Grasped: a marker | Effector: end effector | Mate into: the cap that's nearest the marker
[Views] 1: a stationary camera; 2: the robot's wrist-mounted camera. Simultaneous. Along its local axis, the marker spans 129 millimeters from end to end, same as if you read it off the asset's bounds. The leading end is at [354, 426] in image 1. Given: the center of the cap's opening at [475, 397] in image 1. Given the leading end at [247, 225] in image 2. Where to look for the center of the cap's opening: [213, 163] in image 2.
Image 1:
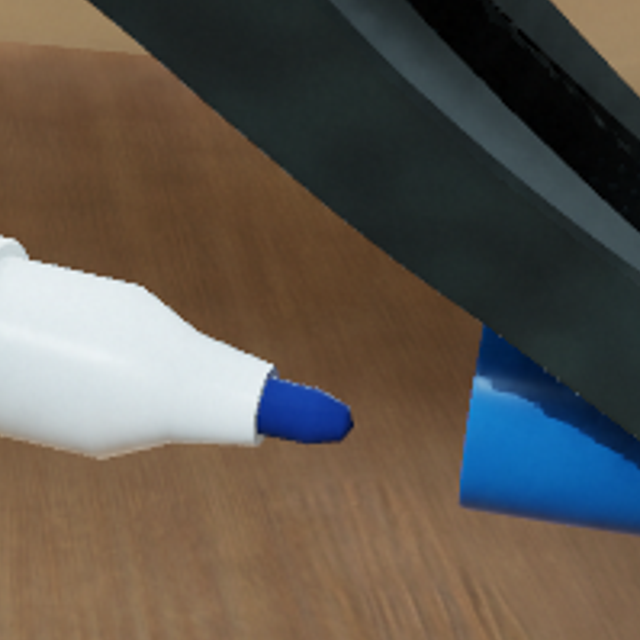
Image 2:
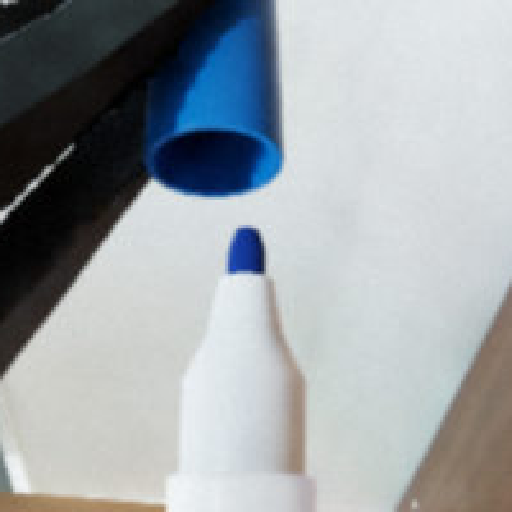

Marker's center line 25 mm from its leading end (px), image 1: [25, 349]
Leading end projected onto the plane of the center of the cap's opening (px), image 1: [469, 444]
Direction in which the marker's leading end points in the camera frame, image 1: [0.94, 0.21, -0.28]
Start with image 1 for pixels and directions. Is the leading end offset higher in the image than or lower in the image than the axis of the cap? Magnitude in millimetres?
Lower, 3.3 mm
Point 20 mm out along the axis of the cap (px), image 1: [192, 353]
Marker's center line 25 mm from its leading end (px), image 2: [242, 453]
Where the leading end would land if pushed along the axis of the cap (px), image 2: [246, 164]
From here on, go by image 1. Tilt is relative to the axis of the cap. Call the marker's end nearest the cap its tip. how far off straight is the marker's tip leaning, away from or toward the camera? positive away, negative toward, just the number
-6°
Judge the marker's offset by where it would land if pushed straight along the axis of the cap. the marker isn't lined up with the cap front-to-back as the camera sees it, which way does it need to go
forward, toward the camera
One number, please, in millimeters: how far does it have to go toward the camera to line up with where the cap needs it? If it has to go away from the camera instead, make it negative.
+1.6 mm
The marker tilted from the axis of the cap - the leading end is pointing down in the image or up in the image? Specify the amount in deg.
Down, 4 degrees
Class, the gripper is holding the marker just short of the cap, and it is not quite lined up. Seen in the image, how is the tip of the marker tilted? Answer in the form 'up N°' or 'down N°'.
down 4°
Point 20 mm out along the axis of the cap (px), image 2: [212, 324]
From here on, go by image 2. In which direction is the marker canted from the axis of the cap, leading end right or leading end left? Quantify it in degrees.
Right, 1 degree
